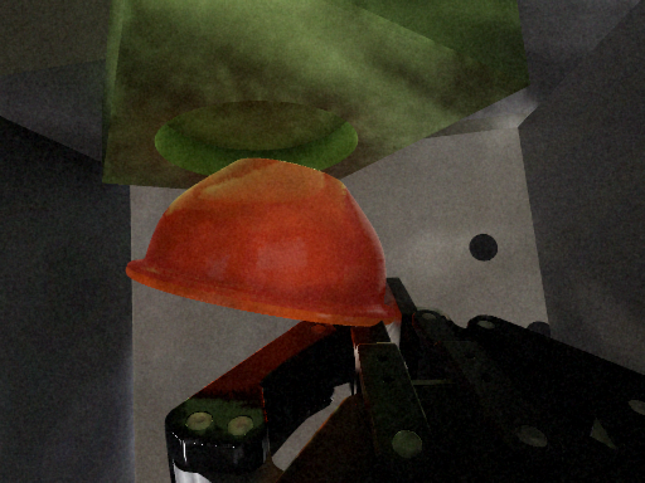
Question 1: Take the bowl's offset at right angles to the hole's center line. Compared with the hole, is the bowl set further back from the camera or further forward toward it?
Further back
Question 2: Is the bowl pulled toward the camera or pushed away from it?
pushed
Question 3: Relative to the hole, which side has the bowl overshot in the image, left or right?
Right
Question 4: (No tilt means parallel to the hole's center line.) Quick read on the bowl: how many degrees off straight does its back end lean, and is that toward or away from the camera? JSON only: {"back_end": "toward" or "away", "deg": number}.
{"back_end": "away", "deg": 5}
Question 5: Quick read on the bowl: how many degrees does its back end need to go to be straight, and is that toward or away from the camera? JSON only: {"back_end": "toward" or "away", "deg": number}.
{"back_end": "toward", "deg": 5}
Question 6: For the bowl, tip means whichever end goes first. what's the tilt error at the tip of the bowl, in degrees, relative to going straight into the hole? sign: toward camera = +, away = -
+5°
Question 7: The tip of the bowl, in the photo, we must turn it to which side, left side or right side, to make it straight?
left
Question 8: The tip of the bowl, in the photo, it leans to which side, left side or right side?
right
